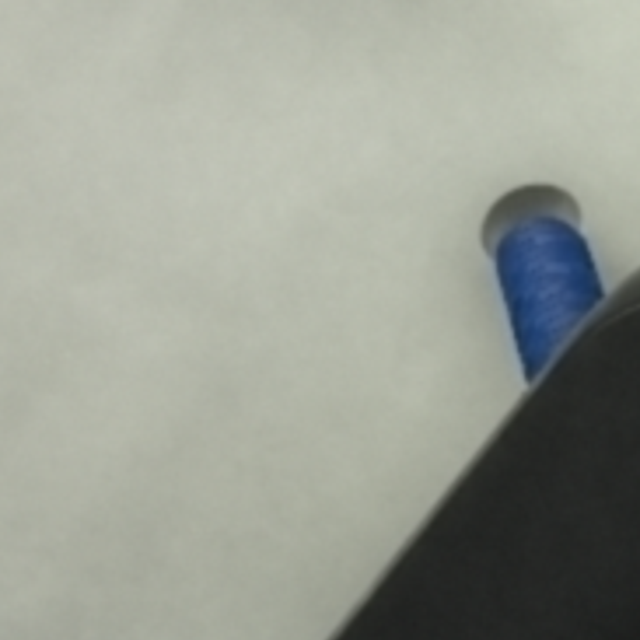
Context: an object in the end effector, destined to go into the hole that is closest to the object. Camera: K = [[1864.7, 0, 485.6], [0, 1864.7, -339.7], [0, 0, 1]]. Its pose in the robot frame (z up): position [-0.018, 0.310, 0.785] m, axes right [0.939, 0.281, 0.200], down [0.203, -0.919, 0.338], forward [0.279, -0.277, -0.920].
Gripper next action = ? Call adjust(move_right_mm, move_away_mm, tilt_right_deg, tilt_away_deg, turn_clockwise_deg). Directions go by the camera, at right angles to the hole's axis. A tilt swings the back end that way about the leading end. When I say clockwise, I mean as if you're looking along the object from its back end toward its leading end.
adjust(0.0, -0.5, 1, 1, 0)
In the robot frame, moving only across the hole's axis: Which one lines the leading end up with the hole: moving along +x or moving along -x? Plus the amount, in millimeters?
-x, 0.2 mm
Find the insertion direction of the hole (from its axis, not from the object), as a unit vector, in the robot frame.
[0.00, 0.00, -1.00]
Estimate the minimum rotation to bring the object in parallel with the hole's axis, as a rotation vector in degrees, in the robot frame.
[1, 2, 0]
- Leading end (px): (540, 255)
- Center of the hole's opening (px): (532, 229)
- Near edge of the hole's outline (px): (518, 189)
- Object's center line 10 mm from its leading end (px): (565, 330)
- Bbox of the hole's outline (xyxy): [482, 186, 580, 271]
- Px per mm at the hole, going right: 11.3
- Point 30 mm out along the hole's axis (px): (622, 480)
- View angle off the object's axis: 38°
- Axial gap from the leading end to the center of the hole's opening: 3.0 mm
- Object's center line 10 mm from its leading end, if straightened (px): (568, 331)
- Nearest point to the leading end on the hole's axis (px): (539, 250)
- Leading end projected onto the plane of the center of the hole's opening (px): (533, 233)
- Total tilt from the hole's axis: 2°
